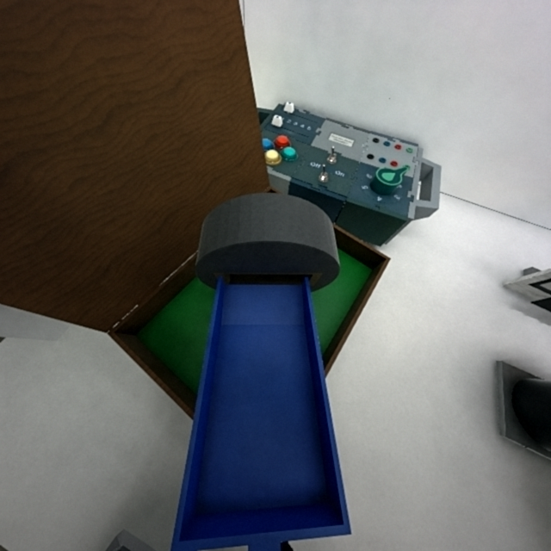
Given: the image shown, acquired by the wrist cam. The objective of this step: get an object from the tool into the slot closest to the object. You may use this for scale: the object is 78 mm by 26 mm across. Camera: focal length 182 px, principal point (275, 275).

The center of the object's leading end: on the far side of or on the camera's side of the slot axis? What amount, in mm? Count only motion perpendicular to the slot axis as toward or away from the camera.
Unclear from this view: somewhere between 14 mm to the camera's side and 3 mm to the camera's side. I'd look again from closer, or from another side.
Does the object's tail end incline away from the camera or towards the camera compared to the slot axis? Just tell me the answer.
Towards
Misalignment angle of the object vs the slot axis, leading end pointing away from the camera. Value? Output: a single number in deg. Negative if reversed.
12
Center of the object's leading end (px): (263, 284)
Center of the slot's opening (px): (268, 280)
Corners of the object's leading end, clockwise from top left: (218, 276), (308, 277), (302, 291), (223, 291)
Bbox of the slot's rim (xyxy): [223, 274, 313, 285]
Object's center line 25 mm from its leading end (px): (263, 309)
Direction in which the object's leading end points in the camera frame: [-0.04, -0.82, 0.58]
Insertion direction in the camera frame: [-0.02, -0.92, 0.39]
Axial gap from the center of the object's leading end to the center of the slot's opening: 7 mm
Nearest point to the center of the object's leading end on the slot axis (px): (268, 286)
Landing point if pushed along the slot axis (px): (263, 278)
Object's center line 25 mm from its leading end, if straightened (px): (263, 311)
